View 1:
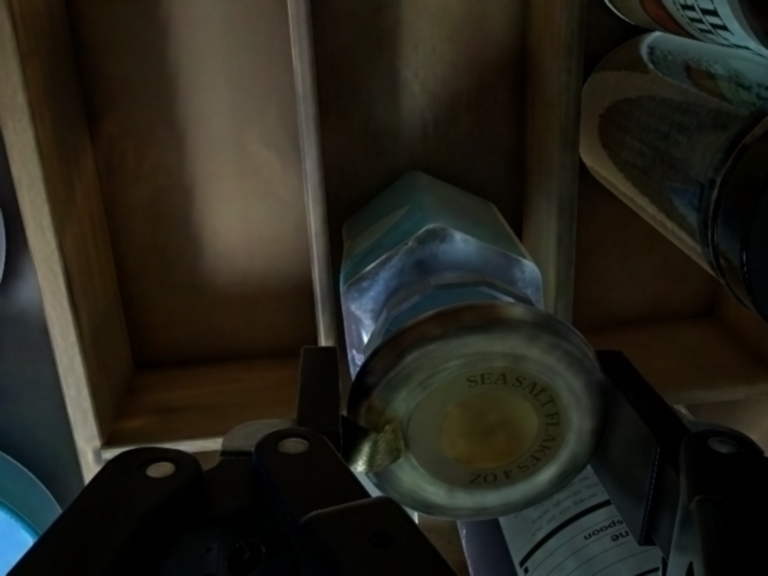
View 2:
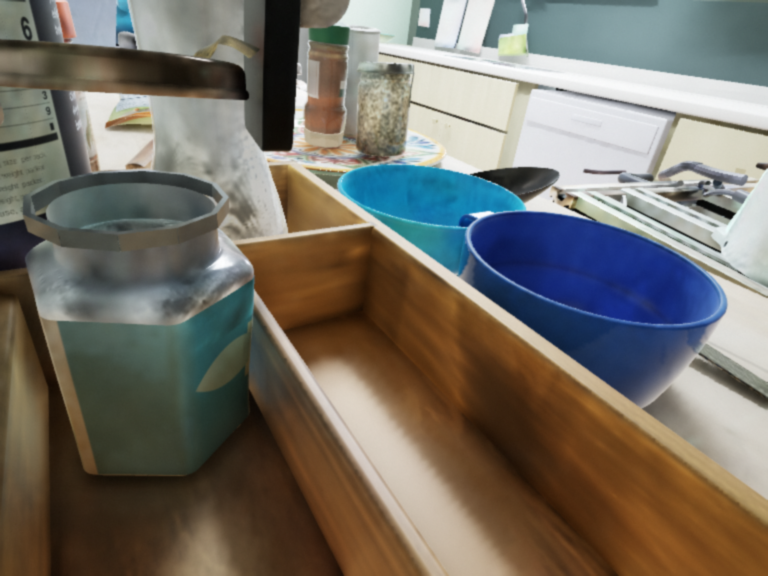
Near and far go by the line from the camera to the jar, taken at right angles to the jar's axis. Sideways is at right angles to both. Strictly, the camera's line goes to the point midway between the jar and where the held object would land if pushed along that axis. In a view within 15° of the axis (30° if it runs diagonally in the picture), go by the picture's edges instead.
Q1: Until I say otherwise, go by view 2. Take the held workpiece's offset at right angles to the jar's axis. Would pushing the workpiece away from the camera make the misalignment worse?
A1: No
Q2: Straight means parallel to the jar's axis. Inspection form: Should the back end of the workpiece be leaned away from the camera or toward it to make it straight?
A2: The back end should be leaned 9° toward the camera.
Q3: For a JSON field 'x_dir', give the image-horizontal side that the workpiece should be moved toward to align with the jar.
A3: left
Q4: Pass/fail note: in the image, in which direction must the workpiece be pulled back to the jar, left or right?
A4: Left
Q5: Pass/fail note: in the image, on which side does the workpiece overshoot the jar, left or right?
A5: Right
